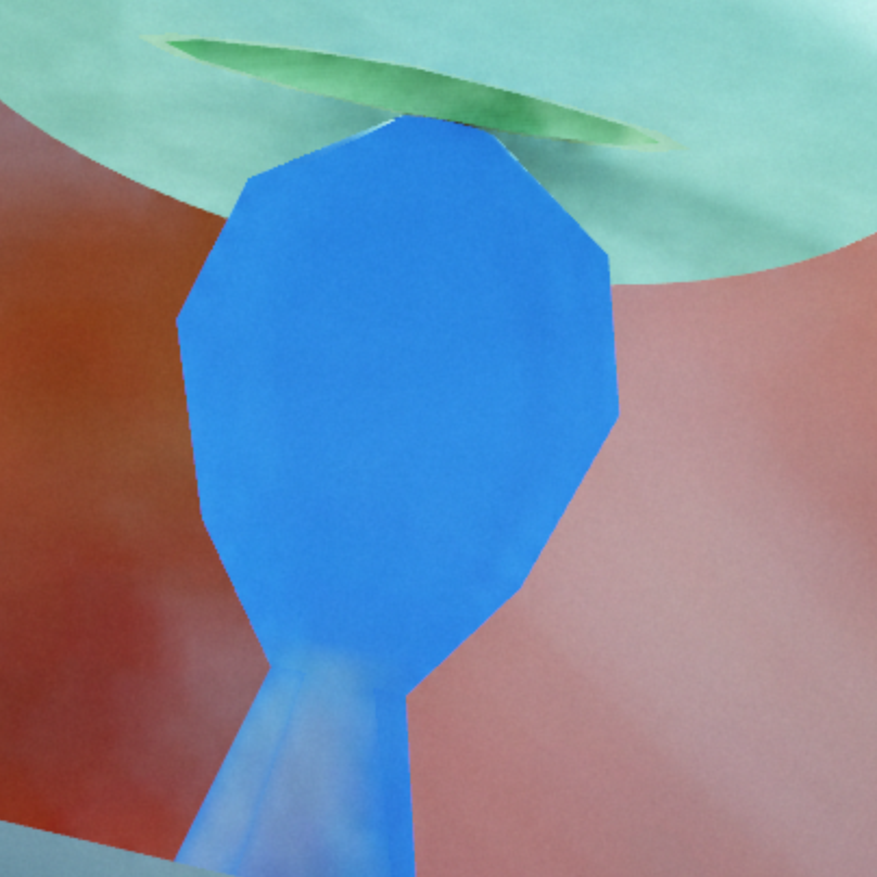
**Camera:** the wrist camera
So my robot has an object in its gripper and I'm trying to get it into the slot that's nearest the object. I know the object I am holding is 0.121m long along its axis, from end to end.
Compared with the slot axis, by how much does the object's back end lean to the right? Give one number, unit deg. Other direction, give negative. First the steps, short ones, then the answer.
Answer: Leading end at (447, 128)
50 mm back along its center line: (309, 774)
If it were straight, that would be at (314, 773)
The difference has a component of 4.6 px to the left
At about 14.04 px/mm, that's 4.6 / 14.04 = 0.3 mm
Its back end leans asin(0.3 / 50) = 0° that way
So: 0
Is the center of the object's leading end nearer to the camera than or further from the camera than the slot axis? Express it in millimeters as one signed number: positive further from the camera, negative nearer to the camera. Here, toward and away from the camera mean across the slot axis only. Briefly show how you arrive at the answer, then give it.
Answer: Leading end at (447, 128), slot at (412, 91)
Gap along the axis ≈ 1.7 mm
Pushed straight in, it lands at (451, 108)
Its miss has a component of 9.5 px further from the camera
Scale that way ≈ 5.47 px/mm
Offset = 9.5 / 5.47 = 1.7 mm
So: 1.7
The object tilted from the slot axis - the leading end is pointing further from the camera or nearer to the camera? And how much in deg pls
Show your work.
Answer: If it were straight, the object would be seen about 67° from end-on
It's seen about 69° from end-on
Its back end leans 69 - 67 = 2° further from the camera, so its leading end points nearer to the camera
So: 2 degrees nearer
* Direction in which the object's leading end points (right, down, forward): [0.21, -0.96, 0.19]
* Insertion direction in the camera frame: [0.21, -0.95, 0.22]
